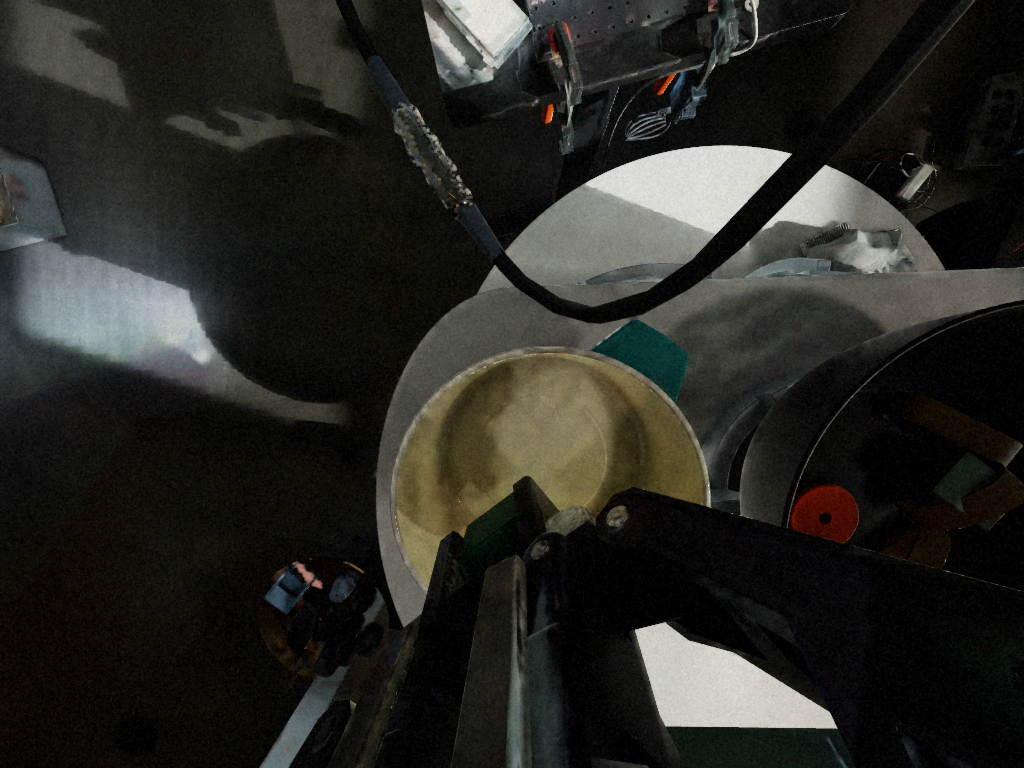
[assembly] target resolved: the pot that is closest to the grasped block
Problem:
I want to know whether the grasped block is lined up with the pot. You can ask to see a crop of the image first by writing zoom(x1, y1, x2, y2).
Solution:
zoom(360, 140, 960, 740)
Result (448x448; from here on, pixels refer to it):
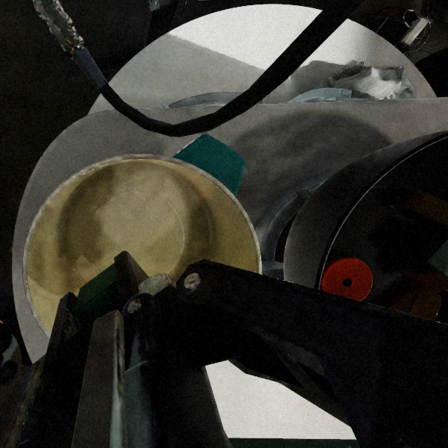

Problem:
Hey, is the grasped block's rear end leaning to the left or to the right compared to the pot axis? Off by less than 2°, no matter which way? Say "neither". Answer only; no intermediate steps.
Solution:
neither

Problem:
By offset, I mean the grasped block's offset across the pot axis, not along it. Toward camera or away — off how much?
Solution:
10 mm away from the camera.

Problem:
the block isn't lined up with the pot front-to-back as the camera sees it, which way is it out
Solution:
back, away from the camera

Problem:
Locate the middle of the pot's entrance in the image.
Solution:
(140, 274)

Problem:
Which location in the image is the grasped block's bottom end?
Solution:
(121, 295)

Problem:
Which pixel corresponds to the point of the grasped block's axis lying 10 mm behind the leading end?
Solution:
(121, 306)

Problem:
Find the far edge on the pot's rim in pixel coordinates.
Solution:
(145, 379)

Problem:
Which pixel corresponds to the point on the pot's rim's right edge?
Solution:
(258, 269)

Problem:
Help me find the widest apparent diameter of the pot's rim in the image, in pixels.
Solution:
232

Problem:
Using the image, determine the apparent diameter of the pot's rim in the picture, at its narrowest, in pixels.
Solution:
219

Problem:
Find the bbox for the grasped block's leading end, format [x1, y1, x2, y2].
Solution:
[79, 254, 162, 334]

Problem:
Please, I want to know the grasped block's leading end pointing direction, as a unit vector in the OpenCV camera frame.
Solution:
[0.03, -0.10, 0.99]

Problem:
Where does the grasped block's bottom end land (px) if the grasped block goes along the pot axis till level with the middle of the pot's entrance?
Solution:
(121, 292)
